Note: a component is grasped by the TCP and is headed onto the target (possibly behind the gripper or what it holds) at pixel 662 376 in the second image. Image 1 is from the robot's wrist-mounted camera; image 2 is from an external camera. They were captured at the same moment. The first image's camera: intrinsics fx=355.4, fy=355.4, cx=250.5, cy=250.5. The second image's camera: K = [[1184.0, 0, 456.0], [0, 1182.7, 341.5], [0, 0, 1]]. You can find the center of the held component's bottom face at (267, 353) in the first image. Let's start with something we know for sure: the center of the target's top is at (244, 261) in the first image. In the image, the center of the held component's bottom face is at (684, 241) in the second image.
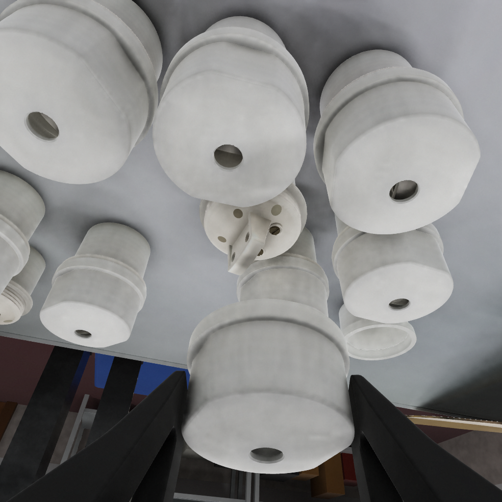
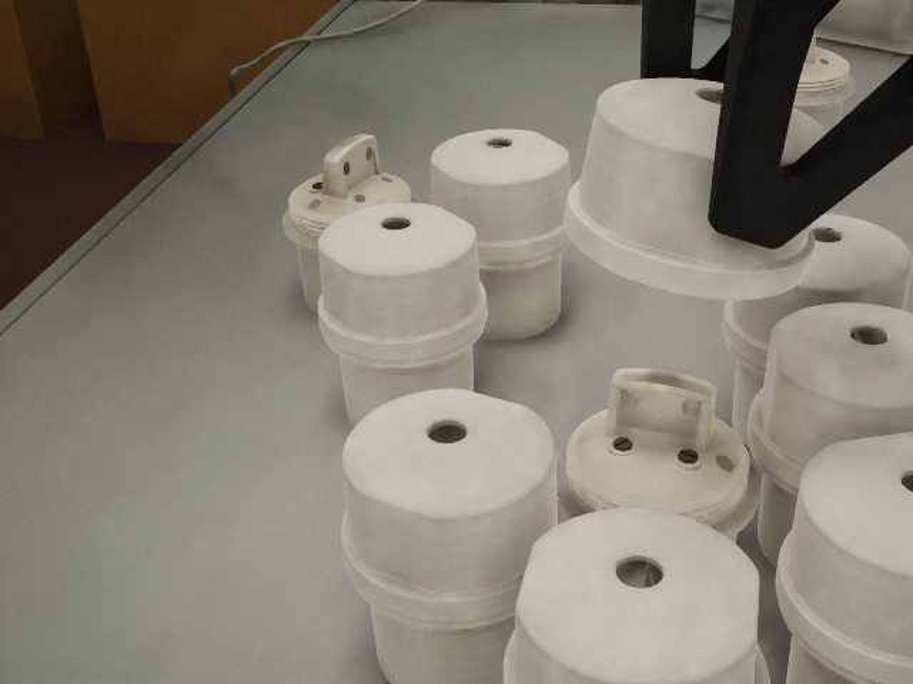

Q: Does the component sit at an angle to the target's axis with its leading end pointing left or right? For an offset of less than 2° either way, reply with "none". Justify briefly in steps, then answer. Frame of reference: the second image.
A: Leading end at (684, 241)
30 mm back along its center line: (717, 102)
If it were straight, that would be at (692, 102)
The difference has a component of 25.0 px right
At about 5.28 px/mm, that's 25.0 / 5.28 = 4.7 mm
Its rear end leans asin(4.7 / 30) = 9° that way, so its leading end points left
So: Left

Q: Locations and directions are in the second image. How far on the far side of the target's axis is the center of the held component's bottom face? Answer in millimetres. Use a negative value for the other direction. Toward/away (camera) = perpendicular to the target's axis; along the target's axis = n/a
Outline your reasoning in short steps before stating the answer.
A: The second image: leading end at (684, 241), target at (662, 376)
The first image: leading end at (267, 353), target at (244, 261)
Let g be the gap along the axis, d the offset away from the second image's camera, and s the offset to the right in the second image
s ≈ 2.8 mm
In the second image it looks 28.1 mm out along the axis: 0.84 g + 0.55 d = 28.1
In the first image it looks 9.3 mm across the axis (right is positive): -0.98 d + 0.22 s = 9.3
Solving: g = 39.3 mm, d = -8.9 mm
So: -8.9

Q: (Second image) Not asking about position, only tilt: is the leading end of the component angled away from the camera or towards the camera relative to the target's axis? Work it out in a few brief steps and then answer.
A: If it were straight, the component would be seen about 63° from end-on
It's seen about 66° from end-on
Its rear end leans 66 - 63 = 3° away from the camera, so its leading end points towards the camera
So: Towards
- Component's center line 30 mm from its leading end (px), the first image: (266, 450)
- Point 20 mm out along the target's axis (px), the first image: (242, 302)
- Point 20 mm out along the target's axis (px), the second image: (667, 301)
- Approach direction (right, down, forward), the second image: [0.04, 0.85, 0.52]
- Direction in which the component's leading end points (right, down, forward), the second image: [-0.12, 0.85, 0.50]
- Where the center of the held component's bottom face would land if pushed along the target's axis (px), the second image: (674, 399)
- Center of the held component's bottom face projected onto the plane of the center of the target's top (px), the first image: (268, 261)
